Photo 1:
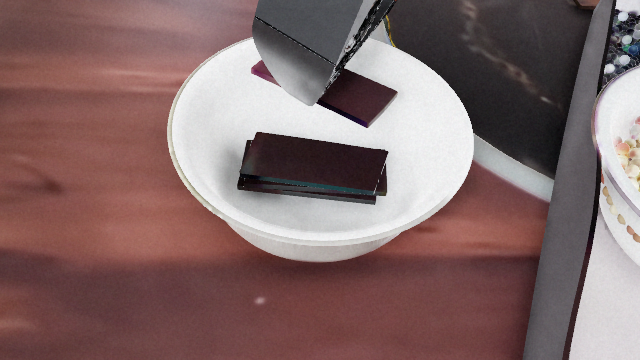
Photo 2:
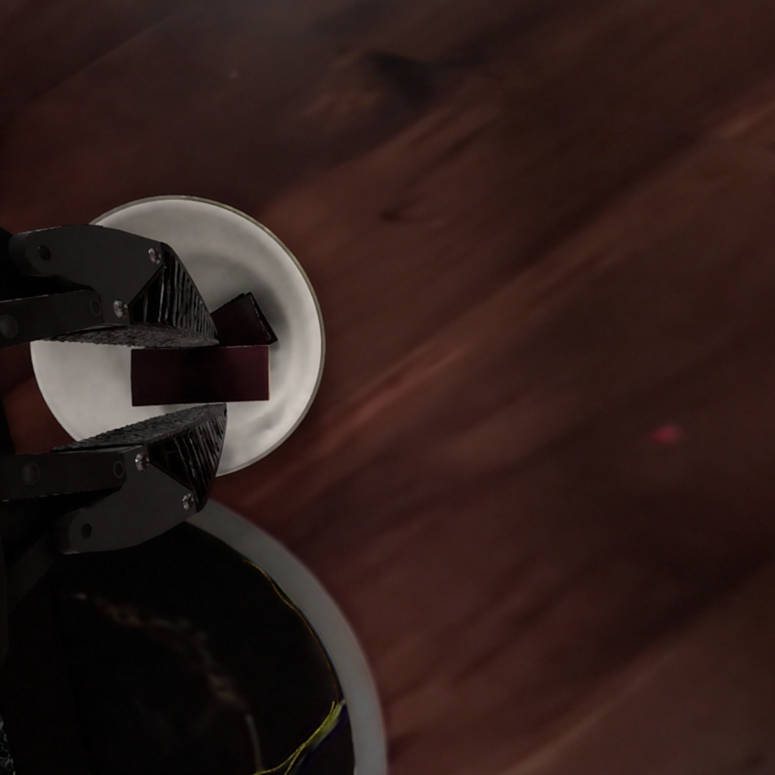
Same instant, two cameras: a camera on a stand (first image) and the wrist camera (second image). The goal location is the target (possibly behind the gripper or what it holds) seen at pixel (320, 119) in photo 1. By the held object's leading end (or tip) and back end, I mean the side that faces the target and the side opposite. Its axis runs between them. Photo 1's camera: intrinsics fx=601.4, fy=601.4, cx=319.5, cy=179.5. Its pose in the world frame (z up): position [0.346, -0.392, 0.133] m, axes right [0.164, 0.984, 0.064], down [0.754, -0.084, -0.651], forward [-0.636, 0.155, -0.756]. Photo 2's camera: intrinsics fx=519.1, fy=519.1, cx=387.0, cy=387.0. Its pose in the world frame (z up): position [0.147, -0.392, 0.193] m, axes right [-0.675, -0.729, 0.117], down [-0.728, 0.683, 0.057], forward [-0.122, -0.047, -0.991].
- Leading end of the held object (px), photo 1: (323, 84)
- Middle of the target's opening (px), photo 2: (182, 340)
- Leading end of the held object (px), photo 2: (202, 375)
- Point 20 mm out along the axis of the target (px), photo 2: (166, 338)
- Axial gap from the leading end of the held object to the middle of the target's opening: 3.3 mm
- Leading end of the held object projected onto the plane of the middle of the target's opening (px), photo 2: (204, 375)
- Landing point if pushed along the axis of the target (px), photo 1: (322, 91)
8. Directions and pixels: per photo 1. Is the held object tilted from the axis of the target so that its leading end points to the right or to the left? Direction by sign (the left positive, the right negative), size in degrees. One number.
0
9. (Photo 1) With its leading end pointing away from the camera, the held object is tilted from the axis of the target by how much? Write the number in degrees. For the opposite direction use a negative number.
0
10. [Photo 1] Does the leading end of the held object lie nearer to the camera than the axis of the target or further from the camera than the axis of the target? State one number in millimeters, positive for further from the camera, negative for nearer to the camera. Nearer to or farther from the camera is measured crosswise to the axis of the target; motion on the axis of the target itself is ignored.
+15.8
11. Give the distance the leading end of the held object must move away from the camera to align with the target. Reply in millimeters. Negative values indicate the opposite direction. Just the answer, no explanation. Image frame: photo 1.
-15.8
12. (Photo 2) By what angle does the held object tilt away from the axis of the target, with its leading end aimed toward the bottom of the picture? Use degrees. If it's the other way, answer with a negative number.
0
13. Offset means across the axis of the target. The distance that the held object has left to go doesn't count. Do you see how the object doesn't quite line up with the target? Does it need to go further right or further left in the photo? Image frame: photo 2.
It needs to go further left.
